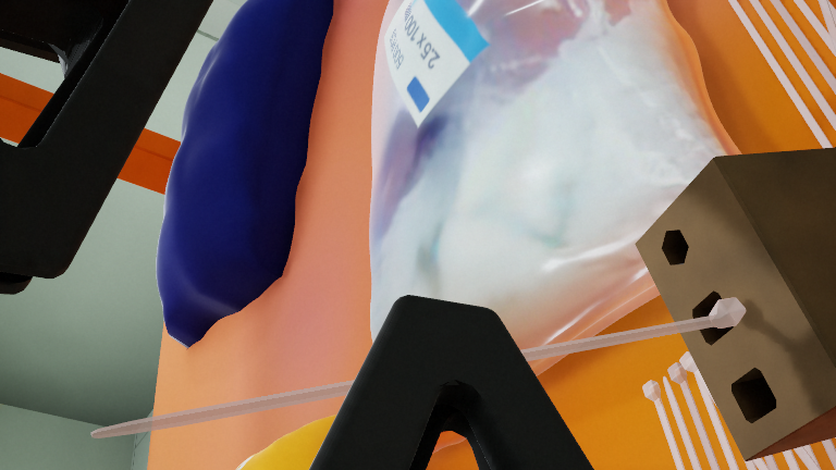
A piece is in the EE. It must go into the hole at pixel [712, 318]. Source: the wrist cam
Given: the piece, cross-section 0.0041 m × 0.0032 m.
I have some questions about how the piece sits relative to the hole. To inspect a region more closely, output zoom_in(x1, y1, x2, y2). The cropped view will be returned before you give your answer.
zoom_in(506, 140, 836, 470)
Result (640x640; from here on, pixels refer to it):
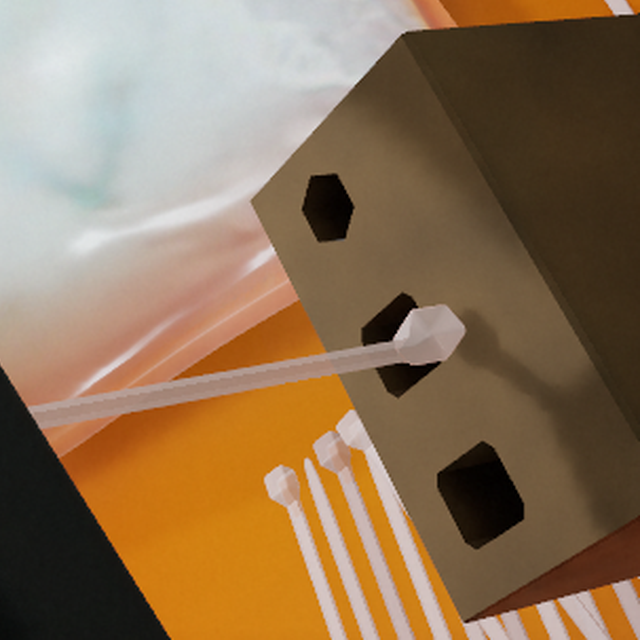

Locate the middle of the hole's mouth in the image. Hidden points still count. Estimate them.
x=400, y=345

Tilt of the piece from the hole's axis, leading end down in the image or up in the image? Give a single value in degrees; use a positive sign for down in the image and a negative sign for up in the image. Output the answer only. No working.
0

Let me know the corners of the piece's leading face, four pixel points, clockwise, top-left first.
x=448, y=300, x=472, y=328, x=449, y=362, x=426, y=334

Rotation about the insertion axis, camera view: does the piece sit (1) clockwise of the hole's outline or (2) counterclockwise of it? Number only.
2

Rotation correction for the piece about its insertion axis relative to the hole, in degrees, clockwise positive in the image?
+14

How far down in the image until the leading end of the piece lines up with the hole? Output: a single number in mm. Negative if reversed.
0.5

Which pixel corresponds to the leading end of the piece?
x=448, y=331

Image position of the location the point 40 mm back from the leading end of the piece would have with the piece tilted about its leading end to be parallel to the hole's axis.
x=35, y=403

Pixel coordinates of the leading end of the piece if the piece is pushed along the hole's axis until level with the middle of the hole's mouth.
x=461, y=329

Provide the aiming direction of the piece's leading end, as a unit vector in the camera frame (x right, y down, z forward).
[0.90, -0.10, 0.43]

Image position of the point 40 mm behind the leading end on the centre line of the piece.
x=38, y=405

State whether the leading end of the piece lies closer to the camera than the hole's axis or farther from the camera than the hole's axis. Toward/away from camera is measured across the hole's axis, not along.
closer

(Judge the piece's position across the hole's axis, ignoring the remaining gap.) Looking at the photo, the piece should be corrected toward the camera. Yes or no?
No
